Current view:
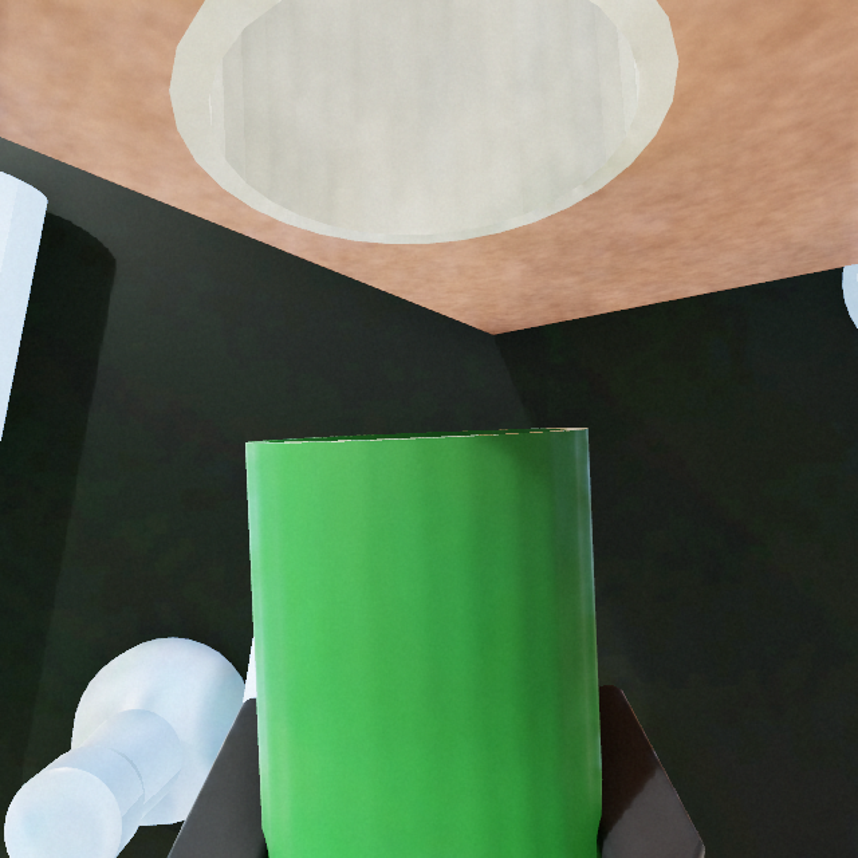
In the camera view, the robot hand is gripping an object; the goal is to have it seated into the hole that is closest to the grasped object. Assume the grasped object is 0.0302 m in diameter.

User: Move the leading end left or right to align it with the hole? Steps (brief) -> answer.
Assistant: Leading end at [417, 434], hole at [425, 148]
Gap along the axis ≈ 24.5 mm
Pushed straight in, it lands at [404, 180]
Its miss has a component of 22.9 px left
Scale that way ≈ 10.97 px/mm
Offset = 22.9 / 10.97 = 2.1 mm
So: right

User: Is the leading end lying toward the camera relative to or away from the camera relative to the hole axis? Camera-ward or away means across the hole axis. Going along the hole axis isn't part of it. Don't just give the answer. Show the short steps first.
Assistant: Leading end at [417, 434], hole at [425, 148]
Gap along the axis ≈ 24.5 mm
Pushed straight in, it lands at [404, 180]
Its miss has a component of 30.4 px away from the camera
Scale that way ≈ 6.17 px/mm
Offset = 30.4 / 6.17 = 4.9 mm
So: away

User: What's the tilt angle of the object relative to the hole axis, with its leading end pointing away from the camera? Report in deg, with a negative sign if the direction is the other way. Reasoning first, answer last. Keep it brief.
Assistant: Leading end at [417, 434]
30 mm back along its center line: [430, 756]
If it were straight, that would be at [435, 770]
The difference has a component of 13.2 px away from the camera
At about 6.18 px/mm, that's 13.2 / 6.18 = 2.1 mm
Its back end leans asin(2.1 / 30) = 4° that way, so its leading end points toward the camera
So: -4

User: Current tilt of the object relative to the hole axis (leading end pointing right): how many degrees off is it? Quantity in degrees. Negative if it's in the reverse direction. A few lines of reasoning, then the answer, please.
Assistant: Leading end at [417, 434]
30 mm back along its center line: [430, 756]
If it were straight, that would be at [435, 770]
The difference has a component of 4.2 px left
At about 10.98 px/mm, that's 4.2 / 10.98 = 0.4 mm
Its back end leans asin(0.4 / 30) = 1° that way, so its leading end points right
So: +1

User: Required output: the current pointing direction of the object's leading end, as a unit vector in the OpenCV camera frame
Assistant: [-0.04, -1.00, -0.01]
